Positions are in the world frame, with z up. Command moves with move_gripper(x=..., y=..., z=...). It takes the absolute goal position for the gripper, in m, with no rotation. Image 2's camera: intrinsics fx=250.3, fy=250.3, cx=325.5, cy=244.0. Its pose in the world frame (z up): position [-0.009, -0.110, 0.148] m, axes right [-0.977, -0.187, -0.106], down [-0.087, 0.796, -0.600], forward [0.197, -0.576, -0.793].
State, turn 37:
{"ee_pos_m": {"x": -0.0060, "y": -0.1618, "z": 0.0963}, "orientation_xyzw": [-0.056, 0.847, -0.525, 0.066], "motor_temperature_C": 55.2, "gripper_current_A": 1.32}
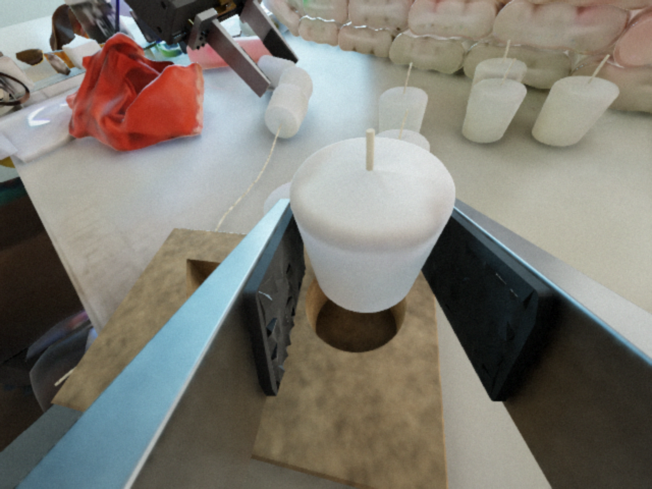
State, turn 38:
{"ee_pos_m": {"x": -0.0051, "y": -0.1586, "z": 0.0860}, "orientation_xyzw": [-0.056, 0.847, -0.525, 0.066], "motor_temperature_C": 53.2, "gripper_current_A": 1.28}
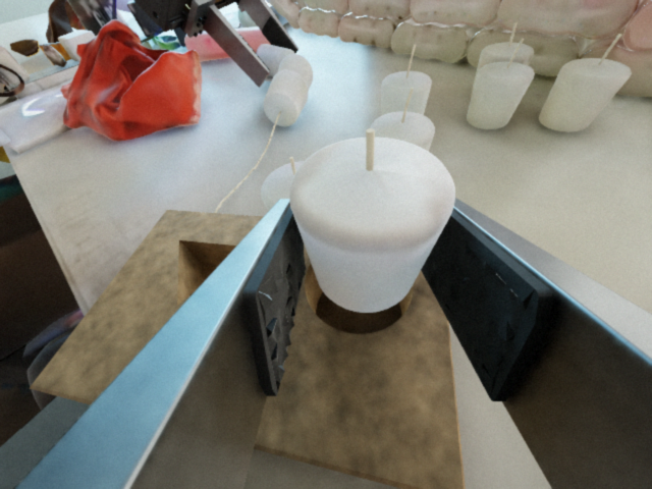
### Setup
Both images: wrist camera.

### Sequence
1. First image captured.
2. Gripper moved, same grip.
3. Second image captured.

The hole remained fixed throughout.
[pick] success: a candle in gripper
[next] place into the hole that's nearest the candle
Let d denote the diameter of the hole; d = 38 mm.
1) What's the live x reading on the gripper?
-0.0051 m
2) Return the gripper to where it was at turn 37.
move_gripper(x=-0.0060, y=-0.1618, z=0.0963)
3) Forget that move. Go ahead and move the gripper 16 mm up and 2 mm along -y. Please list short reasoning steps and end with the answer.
Now at {"x": -0.0051, "y": -0.1586, "z": 0.0860}
Move by {"x": 0.0000, "y": -0.0020, "z": 0.0160}
x: -0.0051 + 0.0000 = -0.0051
y: -0.1586 - 0.0020 = -0.1606
z: 0.0860 + 0.0160 = 0.1020
=> move_gripper(x=-0.0051, y=-0.1606, z=0.1020)
